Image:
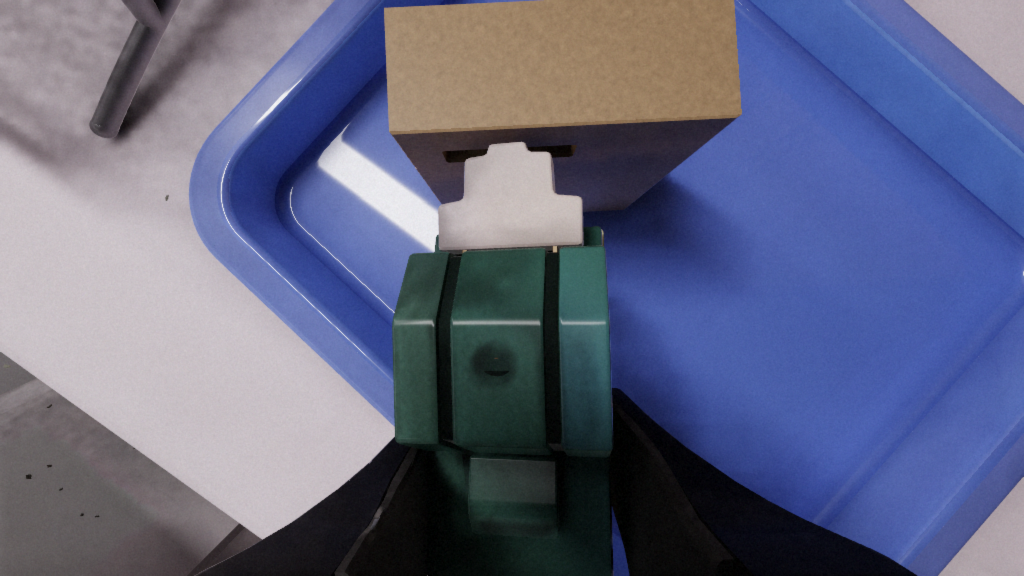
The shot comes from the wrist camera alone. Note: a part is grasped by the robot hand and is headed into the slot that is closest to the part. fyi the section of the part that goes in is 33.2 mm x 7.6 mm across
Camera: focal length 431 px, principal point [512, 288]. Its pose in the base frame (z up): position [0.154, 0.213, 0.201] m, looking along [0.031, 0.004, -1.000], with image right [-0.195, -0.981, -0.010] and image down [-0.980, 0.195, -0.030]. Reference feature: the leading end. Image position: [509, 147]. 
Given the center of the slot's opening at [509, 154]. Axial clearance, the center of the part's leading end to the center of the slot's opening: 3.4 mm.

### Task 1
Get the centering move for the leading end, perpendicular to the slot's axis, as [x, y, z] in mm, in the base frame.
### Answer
[0.0, 0.0, -14.2]

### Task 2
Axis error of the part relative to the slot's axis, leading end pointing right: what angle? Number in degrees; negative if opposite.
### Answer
2

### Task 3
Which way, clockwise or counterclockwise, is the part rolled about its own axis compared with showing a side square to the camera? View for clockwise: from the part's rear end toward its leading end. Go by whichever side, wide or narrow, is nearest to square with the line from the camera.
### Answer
counterclockwise

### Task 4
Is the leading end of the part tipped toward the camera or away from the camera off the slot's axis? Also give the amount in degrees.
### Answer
away, 1 deg

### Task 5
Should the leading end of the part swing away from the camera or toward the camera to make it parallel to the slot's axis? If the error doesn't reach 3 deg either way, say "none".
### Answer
none

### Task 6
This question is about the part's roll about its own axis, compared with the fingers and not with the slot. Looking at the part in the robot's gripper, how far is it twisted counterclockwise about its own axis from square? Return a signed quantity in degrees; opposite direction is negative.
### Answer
10

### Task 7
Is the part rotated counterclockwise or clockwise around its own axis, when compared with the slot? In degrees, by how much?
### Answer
counterclockwise, 10 deg

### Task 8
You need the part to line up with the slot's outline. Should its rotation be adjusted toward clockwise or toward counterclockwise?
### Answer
It should be adjusted toward clockwise.

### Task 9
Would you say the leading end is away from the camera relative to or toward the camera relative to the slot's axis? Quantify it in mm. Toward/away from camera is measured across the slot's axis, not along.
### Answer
toward, 14.2 mm

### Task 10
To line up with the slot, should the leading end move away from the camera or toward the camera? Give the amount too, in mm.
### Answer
away, 14.2 mm

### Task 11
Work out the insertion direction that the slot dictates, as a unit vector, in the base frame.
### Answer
[0.99, -0.15, 0.00]

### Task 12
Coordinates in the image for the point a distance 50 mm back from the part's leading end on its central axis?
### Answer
[513, 362]

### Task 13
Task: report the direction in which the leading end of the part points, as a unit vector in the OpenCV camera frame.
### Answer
[-0.02, -1.00, 0.04]

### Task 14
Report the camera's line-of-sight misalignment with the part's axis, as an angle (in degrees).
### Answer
69 deg

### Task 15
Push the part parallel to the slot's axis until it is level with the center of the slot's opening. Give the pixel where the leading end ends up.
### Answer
[508, 133]

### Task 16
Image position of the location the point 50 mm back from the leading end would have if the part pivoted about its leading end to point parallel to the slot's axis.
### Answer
[520, 361]

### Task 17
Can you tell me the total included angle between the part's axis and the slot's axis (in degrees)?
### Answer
2 deg
